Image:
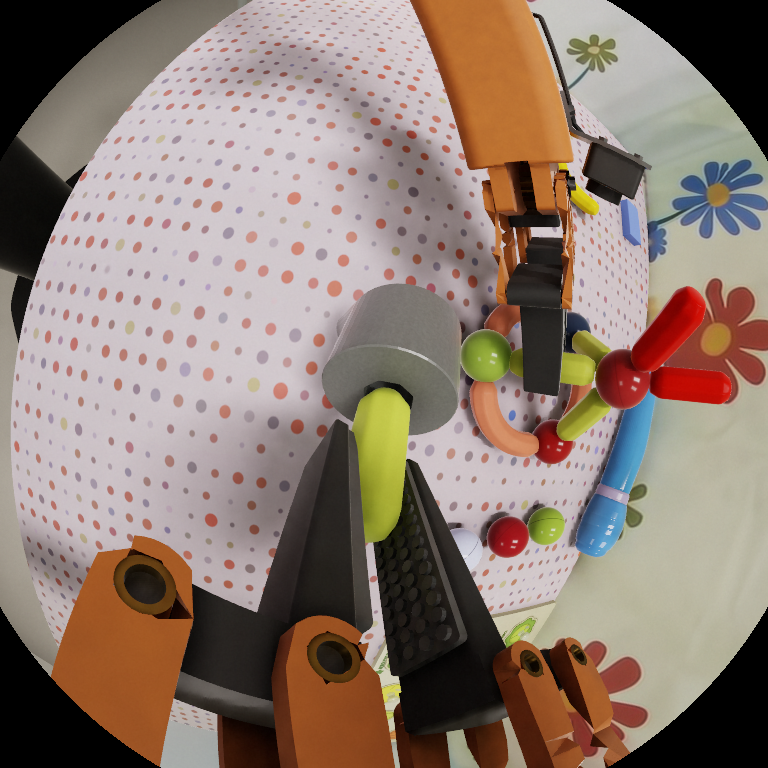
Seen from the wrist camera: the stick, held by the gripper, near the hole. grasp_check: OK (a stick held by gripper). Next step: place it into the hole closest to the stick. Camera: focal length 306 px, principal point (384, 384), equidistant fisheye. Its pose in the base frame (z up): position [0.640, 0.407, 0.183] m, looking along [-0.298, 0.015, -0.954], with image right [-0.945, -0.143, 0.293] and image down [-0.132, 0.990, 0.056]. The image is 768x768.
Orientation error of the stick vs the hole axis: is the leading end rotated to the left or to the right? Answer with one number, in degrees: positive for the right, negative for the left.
-2
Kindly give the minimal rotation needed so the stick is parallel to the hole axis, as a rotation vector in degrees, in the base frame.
[-13, 3, 2]
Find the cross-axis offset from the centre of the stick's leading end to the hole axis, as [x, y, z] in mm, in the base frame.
[-0.7, 1.1, -1.0]
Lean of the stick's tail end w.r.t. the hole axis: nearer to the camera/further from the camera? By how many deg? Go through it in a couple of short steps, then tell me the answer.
If it were straight, the stick would be seen about 53° from end-on
It's seen about 40° from end-on
Its tail end leans 53 - 40 = 13° nearer to the camera, so its leading end points further from the camera
=> Nearer, 13°
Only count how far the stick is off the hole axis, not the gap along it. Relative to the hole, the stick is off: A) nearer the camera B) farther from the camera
A
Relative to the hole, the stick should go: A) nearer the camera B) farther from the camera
B
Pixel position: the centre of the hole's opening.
(387, 398)
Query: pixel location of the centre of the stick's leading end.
(386, 400)
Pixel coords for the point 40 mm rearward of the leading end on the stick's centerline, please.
(369, 491)
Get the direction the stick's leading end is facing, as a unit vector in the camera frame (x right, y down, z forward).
[0.12, -0.59, 0.80]
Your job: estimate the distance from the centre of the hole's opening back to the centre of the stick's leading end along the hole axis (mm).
2.2 mm
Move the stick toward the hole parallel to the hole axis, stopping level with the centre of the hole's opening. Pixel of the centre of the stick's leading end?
(387, 395)
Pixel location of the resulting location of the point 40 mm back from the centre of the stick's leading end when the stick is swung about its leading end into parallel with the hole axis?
(360, 502)
